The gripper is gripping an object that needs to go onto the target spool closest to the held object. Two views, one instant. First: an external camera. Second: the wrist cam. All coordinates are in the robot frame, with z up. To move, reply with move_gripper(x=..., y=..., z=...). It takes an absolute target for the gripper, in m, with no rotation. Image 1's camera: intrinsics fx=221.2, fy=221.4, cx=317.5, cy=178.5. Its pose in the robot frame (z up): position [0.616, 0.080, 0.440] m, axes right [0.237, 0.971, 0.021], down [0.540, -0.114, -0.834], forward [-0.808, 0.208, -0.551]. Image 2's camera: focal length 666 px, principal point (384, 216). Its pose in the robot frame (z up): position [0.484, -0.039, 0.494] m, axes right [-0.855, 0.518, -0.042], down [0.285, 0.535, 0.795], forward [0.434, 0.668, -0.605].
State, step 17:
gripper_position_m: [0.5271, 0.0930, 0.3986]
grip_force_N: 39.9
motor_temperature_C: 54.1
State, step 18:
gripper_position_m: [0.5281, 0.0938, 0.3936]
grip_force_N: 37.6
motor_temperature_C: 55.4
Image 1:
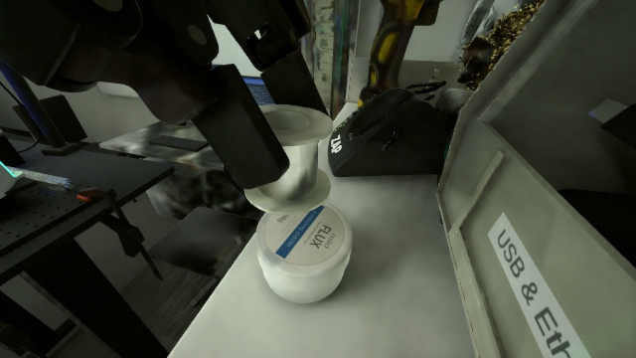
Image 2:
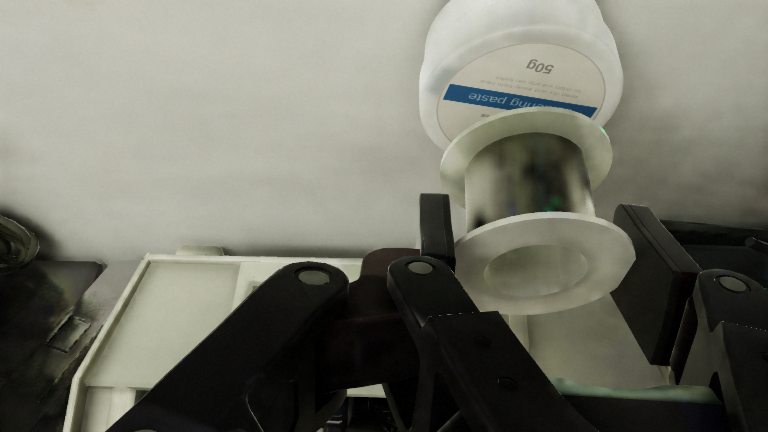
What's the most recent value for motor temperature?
55.4 C

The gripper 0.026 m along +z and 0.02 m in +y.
move_gripper(x=0.5281, y=0.1138, z=0.4196)

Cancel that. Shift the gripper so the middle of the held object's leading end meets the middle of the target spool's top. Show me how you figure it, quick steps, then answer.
Now at [0.5281, 0.0938, 0.3936]
Move by [0.0018, 0.0076, -0.0302]
x: 0.5281 + 0.0018 = 0.5299
y: 0.0938 + 0.0076 = 0.1014
z: 0.3936 - 0.0302 = 0.3634
Answer: move_gripper(x=0.5299, y=0.1014, z=0.3634)
